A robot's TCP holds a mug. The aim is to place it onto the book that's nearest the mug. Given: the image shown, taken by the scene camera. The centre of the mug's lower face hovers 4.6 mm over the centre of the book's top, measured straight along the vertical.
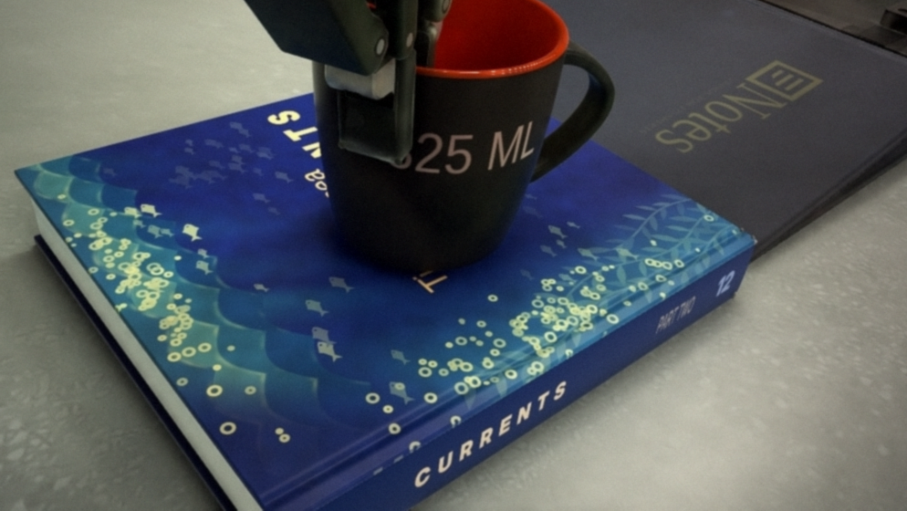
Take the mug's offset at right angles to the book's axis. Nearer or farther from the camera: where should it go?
farther
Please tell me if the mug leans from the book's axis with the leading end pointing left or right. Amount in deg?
1° left
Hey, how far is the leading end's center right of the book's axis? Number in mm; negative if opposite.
12
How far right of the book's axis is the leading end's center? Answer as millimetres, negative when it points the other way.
12
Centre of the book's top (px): [394, 204]
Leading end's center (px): [422, 217]
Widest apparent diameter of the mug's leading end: 175 px
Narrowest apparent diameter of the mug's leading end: 102 px
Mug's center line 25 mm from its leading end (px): [427, 165]
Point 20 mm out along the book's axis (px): [396, 163]
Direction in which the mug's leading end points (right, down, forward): [-0.11, 0.79, 0.61]
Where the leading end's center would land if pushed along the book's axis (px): [421, 226]
